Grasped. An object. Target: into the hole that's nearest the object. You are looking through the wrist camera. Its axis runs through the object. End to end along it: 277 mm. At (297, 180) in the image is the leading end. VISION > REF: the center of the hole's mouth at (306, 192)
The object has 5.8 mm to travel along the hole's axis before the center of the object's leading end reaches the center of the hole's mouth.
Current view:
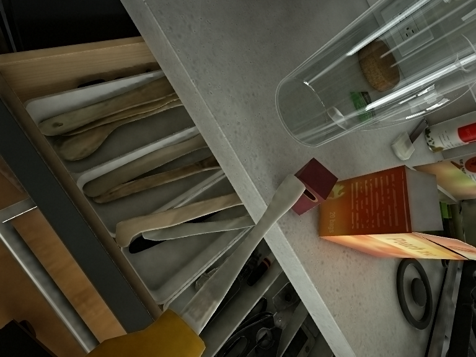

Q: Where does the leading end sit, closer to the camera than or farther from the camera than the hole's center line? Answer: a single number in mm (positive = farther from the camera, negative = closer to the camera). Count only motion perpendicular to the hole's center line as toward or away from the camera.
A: -14

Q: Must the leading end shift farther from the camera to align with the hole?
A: Yes

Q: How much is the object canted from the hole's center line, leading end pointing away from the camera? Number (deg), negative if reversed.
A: 6

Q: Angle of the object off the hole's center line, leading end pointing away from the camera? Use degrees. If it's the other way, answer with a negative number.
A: 6
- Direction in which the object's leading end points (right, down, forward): [0.56, -0.53, 0.64]
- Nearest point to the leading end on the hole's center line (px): (304, 195)
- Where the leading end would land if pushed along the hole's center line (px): (300, 177)
